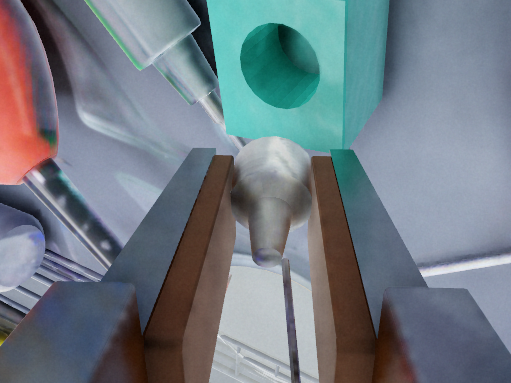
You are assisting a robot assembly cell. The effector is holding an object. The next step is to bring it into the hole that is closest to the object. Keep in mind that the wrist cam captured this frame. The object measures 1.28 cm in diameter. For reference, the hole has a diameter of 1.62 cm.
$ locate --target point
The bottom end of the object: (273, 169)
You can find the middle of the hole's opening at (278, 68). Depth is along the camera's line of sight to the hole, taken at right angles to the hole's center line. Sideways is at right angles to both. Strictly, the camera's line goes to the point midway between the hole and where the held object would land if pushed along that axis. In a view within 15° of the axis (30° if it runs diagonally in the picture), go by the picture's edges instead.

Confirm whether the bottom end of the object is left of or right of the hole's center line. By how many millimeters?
11.2 mm right
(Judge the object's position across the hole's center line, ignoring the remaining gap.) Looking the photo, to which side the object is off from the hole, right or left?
Right
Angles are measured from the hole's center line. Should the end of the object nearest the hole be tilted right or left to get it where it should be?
right
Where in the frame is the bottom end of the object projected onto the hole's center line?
(227, 116)
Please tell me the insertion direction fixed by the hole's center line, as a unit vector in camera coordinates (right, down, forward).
[0.44, -0.61, 0.65]
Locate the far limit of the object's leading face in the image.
(252, 193)
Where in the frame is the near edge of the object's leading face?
(296, 142)
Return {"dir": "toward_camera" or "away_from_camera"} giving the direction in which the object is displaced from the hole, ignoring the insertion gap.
{"dir": "away_from_camera"}
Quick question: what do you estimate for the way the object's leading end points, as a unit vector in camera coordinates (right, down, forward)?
[0.06, -0.71, 0.70]
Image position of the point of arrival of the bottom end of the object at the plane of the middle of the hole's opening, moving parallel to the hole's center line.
(317, 115)
